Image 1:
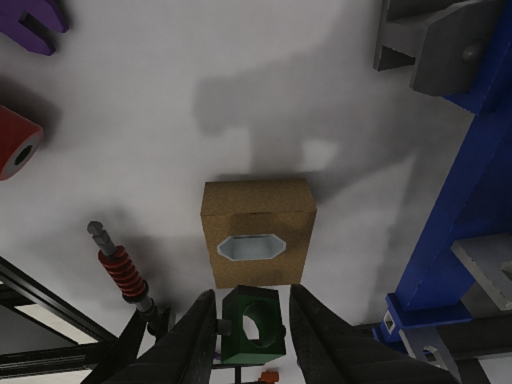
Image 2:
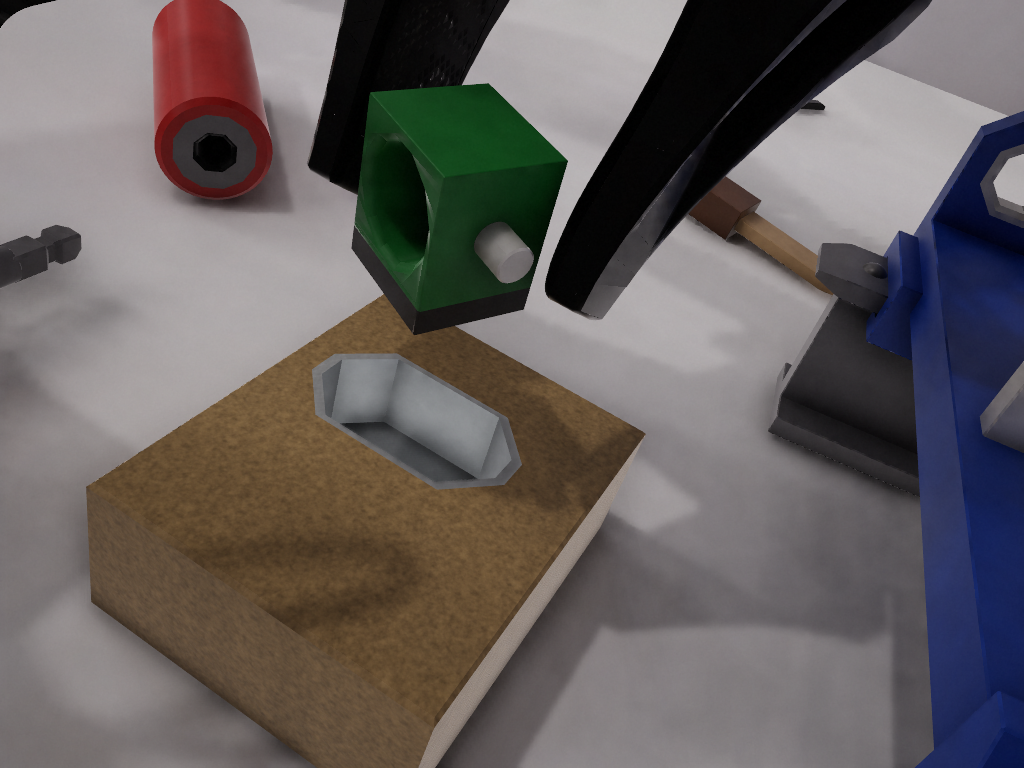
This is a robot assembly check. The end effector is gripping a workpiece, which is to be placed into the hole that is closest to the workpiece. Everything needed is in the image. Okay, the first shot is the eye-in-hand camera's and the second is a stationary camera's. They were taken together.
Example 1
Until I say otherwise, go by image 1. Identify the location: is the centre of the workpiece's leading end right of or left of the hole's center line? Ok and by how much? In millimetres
2.4 mm left

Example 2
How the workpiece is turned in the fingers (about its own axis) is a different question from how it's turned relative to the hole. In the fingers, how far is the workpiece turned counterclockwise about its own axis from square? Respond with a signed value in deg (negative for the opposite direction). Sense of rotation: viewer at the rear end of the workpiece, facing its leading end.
-27

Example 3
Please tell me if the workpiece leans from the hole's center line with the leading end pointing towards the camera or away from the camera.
towards

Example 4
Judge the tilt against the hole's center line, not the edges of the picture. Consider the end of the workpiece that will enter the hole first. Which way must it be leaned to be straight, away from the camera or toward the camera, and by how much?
Away from the camera, 5°

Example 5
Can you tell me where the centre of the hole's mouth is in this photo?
(251, 248)

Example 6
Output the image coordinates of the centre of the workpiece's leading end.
(249, 294)

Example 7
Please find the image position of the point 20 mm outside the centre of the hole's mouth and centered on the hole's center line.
(253, 278)

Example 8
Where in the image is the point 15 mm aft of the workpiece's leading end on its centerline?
(251, 327)

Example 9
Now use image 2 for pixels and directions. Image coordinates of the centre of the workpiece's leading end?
(437, 280)

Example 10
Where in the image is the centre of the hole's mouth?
(415, 416)

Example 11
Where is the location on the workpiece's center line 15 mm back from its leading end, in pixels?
(453, 200)

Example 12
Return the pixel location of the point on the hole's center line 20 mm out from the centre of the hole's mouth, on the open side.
(438, 327)

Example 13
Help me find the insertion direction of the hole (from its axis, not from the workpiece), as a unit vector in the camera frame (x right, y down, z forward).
[-0.26, 0.75, 0.61]

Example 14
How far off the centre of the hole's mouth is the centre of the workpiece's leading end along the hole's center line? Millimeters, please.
28.3 mm

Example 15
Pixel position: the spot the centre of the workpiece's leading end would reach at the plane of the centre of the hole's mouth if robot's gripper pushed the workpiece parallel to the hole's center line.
(404, 410)

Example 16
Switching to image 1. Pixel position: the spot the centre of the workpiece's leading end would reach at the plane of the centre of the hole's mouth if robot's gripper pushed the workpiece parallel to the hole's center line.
(247, 248)
